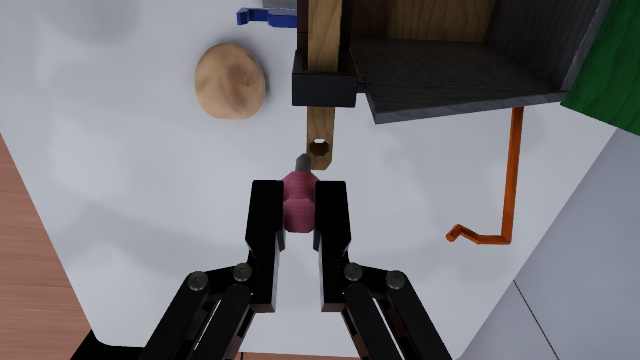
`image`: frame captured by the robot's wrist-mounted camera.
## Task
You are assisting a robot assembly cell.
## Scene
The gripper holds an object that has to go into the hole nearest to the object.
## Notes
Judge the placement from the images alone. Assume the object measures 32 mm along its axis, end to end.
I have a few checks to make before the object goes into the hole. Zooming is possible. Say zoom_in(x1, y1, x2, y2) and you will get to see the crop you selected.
zoom_in(250, 120, 350, 220)
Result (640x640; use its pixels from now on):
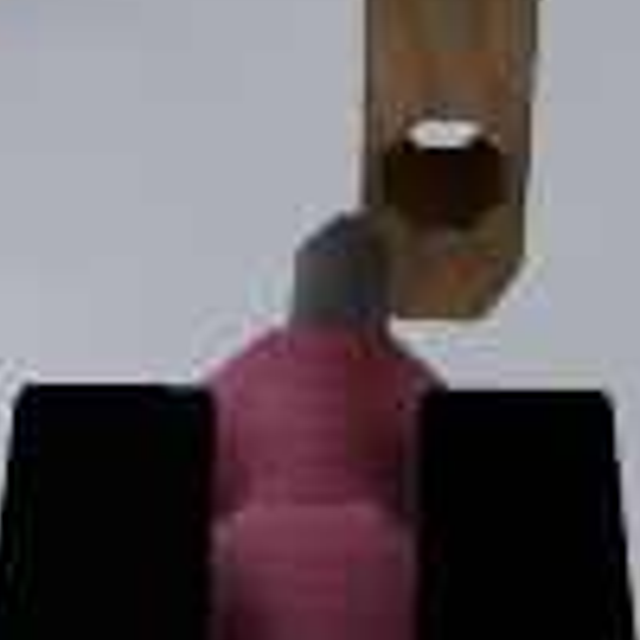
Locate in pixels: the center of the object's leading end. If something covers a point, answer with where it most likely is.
(348, 227)
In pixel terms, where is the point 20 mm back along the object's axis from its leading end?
(328, 450)
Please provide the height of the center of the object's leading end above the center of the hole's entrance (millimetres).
1.2
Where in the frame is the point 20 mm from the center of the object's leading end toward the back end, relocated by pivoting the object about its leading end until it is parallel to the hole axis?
(338, 453)
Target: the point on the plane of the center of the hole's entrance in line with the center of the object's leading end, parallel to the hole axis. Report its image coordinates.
(348, 216)
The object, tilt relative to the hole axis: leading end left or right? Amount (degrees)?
1° right
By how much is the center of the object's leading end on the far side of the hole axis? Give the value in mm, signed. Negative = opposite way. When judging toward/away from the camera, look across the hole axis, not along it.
2.7
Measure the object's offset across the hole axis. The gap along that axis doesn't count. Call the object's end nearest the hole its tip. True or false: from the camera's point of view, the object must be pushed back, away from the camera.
False
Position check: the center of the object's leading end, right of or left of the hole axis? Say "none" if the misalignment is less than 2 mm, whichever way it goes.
Left
